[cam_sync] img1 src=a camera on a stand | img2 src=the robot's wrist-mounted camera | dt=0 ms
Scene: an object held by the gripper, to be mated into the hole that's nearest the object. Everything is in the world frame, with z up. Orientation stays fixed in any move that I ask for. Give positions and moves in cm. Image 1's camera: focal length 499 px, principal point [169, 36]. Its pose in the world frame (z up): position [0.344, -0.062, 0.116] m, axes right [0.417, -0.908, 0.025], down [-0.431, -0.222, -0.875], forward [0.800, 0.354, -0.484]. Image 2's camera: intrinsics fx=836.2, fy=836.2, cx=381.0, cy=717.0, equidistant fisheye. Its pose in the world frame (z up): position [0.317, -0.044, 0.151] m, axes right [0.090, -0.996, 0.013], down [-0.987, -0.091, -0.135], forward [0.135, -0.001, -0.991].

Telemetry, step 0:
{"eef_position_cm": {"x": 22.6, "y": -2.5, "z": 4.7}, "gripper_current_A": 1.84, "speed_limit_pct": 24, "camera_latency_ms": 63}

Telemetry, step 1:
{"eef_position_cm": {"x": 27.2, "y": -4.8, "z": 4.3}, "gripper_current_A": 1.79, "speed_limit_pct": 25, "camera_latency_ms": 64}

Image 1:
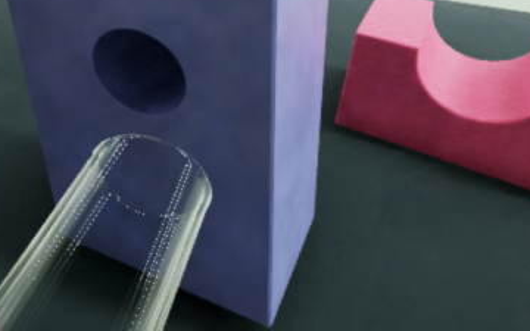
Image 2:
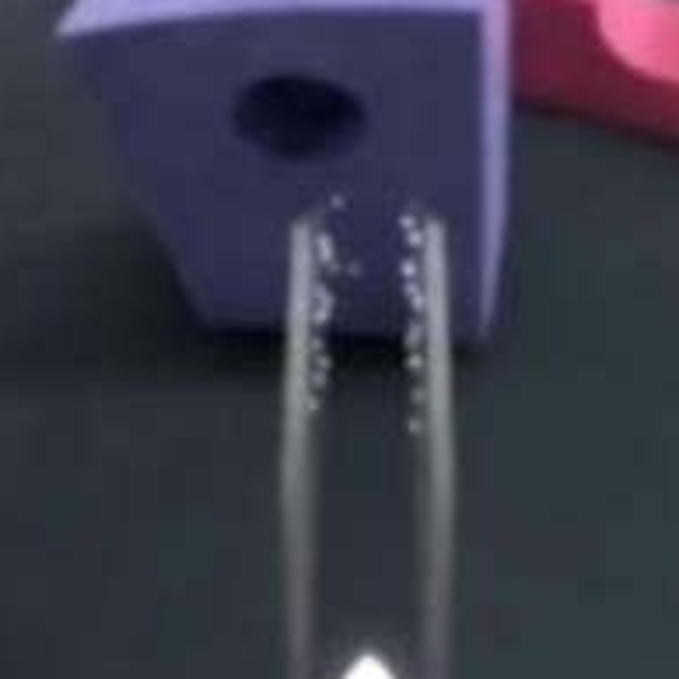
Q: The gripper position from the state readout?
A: {"x": 27.2, "y": -4.8, "z": 4.3}

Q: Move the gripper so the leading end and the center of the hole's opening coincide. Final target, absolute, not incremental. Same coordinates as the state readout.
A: {"x": 29.0, "y": -3.6, "z": 4.9}

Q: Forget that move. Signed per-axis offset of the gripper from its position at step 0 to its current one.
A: {"x": 4.6, "y": -2.3, "z": -0.4}
